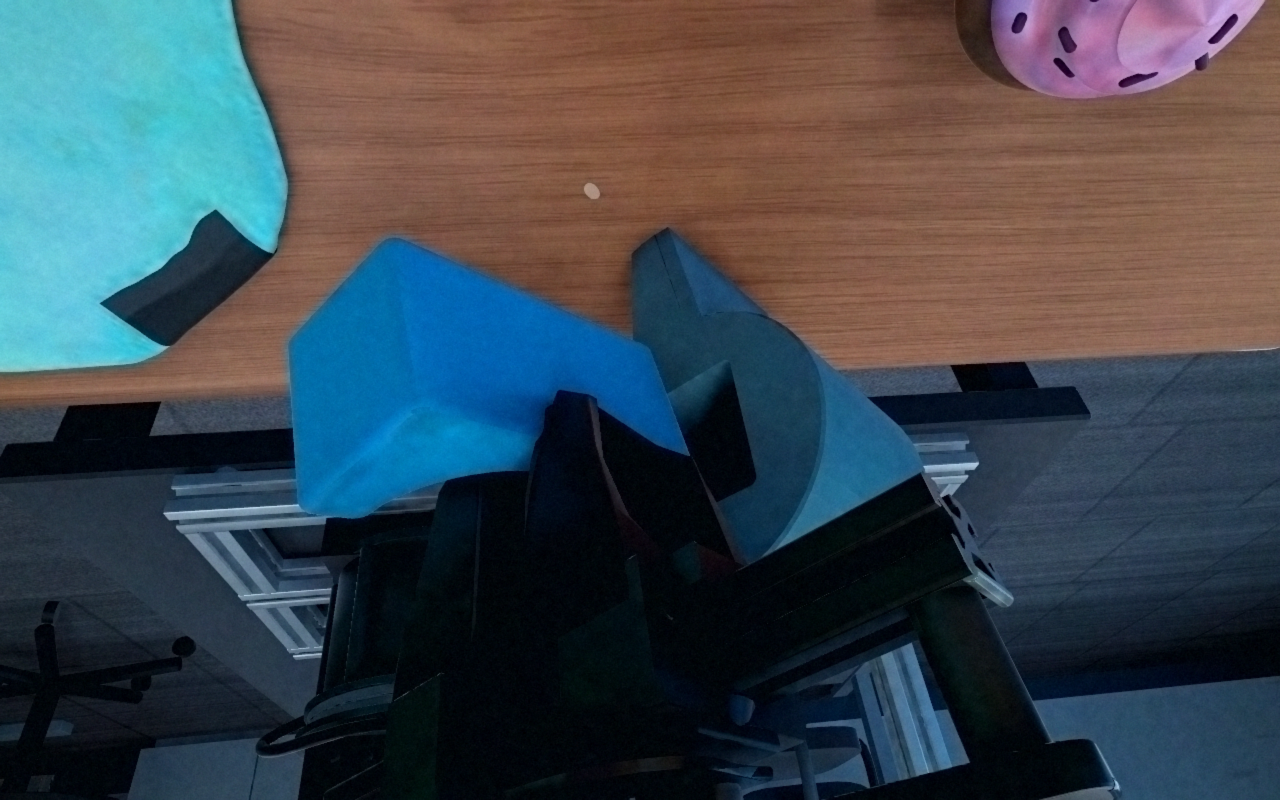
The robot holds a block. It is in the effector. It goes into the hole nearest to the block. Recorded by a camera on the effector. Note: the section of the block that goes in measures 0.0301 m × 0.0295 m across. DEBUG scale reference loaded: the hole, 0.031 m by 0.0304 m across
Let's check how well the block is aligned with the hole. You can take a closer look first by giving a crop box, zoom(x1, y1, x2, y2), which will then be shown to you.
zoom(360, 100, 990, 730)
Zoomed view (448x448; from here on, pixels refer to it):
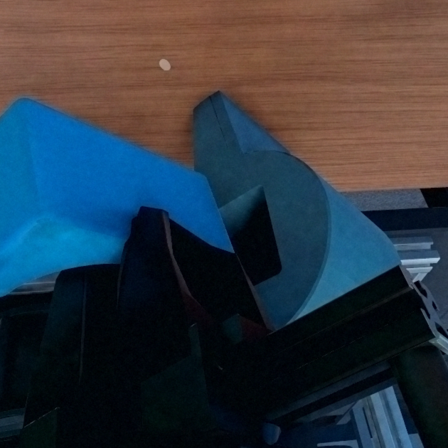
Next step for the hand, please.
Swing the block's rear end 7° toward the top of the picture and 9° further from the camera, pivoting on its leading end. Roll it 5° clockwise, as seen from its rear end. Move the block 6 mm toward the top of the picture. Then push it straight in.
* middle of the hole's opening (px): [229, 247]
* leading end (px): [184, 246]
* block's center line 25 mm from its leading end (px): [119, 226]
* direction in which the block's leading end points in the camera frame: [0.61, 0.24, 0.76]
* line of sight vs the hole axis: 45°
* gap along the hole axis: 16 mm
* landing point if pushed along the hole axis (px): [220, 265]
